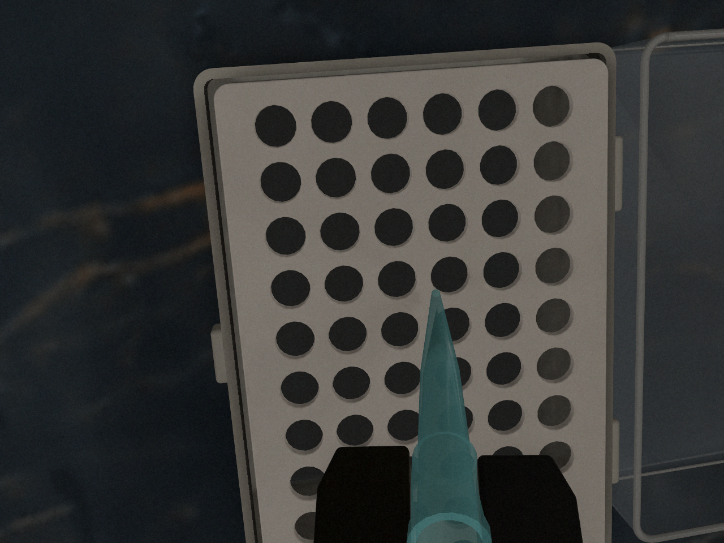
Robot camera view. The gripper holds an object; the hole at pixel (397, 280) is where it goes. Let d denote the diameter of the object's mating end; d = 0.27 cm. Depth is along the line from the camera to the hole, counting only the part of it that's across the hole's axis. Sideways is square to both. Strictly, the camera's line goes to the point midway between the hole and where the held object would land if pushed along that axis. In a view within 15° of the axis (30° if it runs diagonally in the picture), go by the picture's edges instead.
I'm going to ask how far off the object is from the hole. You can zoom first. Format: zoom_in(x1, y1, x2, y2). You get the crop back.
zoom_in(340, 230, 520, 410)
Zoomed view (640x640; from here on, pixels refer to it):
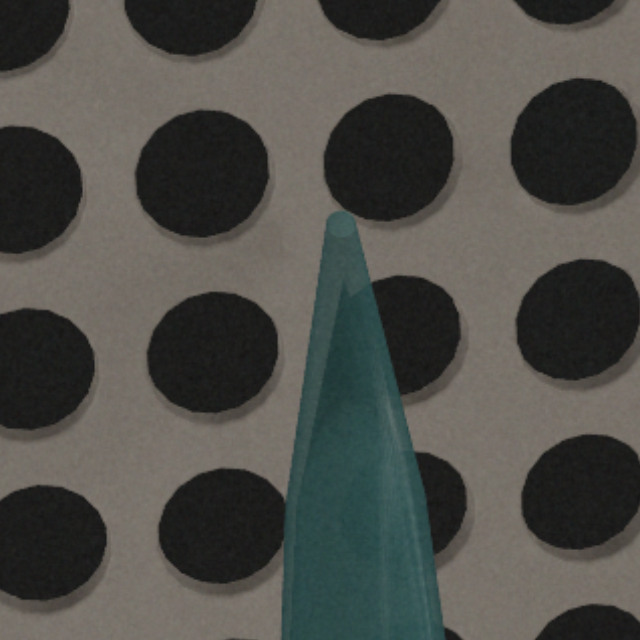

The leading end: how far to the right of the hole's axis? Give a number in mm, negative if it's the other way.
+5.1

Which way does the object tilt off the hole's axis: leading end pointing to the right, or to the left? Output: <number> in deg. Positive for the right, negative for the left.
+12

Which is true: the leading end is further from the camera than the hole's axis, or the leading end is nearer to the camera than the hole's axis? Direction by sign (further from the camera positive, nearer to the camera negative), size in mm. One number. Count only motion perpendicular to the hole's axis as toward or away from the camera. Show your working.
Leading end at (340, 224), hole at (205, 179)
Gap along the axis ≈ 4.1 mm
Pushed straight in, it lands at (327, 205)
Its miss has a component of 86.0 px further from the camera
Scale that way ≈ 17.21 px/mm
Offset = 86.0 / 17.21 = 5.0 mm
=> +5.0

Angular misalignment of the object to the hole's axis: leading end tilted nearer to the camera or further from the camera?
Nearer

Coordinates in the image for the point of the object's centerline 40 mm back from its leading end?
(361, 615)

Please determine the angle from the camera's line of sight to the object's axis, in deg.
23°

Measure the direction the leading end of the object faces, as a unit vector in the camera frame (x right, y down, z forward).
[0.07, -0.37, 0.93]

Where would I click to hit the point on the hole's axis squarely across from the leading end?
(214, 197)

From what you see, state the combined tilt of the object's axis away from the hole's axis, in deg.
12°
